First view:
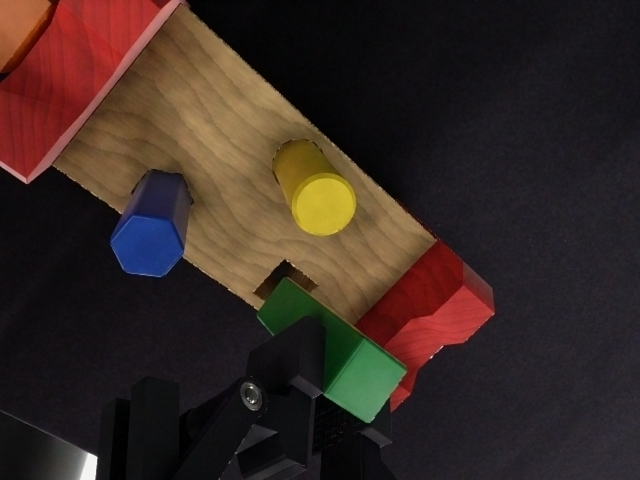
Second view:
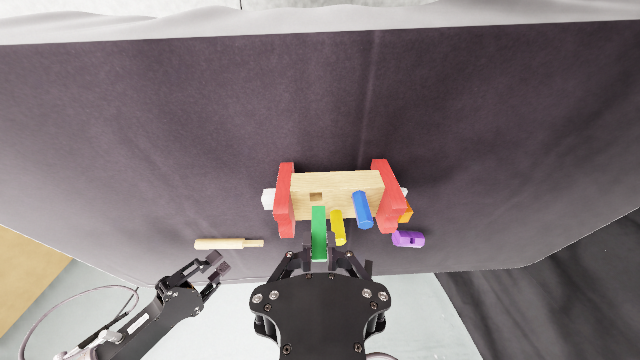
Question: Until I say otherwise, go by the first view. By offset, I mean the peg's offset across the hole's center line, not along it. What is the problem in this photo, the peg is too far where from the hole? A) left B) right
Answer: A
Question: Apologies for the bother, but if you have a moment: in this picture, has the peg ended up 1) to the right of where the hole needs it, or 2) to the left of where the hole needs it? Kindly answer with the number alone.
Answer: 2
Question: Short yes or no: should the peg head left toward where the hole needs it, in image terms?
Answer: No
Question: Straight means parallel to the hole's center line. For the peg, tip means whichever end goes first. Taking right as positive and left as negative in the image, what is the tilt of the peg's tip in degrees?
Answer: -13.7°
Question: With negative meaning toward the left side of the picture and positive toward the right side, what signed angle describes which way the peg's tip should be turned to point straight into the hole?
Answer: +13.7°
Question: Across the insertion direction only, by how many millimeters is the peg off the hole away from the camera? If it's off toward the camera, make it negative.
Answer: -2.1 mm
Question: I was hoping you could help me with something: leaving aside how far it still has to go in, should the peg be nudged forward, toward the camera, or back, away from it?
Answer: back
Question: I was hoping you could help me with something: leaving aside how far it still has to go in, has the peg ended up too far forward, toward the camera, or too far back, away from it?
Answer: forward
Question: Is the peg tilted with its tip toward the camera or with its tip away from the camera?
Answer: It's tilted 7.8° with its tip away from the camera.
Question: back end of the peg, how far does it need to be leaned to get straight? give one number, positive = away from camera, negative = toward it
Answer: +7.8°
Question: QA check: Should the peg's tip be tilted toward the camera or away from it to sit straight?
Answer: The tip should be tilted 7.8° toward the camera.
